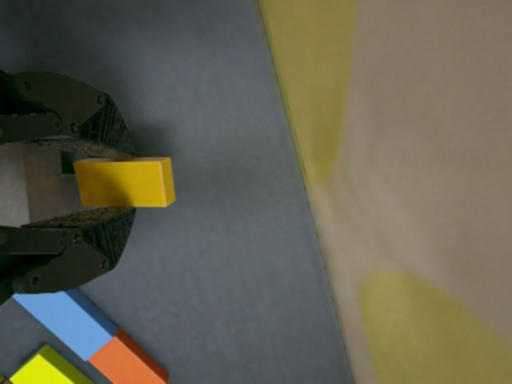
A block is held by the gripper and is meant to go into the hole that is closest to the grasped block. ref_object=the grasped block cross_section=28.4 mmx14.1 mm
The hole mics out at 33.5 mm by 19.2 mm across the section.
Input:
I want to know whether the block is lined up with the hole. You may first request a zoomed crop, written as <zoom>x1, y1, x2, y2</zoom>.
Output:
<zoom>0, 60, 240, 300</zoom>
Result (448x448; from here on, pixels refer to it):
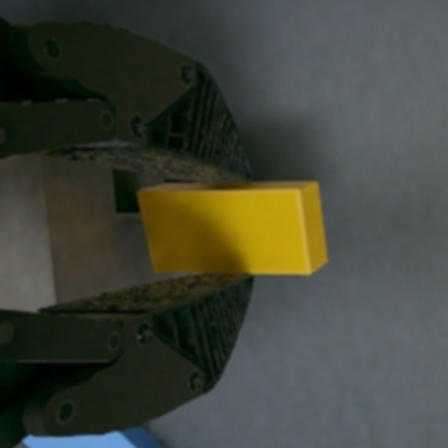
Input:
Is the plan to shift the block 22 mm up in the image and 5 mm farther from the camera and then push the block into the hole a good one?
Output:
Not yet. Swing the block's tail end 7.1° farther from the camera, pivoting on its leading end. Roll it 10.7° clockwise, as seen from its tail end. Then make that move, and push it straight in.
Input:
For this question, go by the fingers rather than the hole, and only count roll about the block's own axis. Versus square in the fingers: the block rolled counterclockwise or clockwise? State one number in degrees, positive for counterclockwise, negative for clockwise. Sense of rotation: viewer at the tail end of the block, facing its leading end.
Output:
14.0
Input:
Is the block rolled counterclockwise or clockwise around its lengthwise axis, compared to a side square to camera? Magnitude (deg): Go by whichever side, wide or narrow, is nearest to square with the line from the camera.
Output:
14.5° counterclockwise
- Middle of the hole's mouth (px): [130, 166]
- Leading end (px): [159, 227]
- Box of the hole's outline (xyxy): [106, 113, 152, 214]
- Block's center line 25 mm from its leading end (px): [224, 227]
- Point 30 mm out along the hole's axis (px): [214, 163]
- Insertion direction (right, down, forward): [-1.00, 0.02, 0.05]
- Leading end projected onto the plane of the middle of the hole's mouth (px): [127, 228]
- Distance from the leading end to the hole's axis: 22 mm
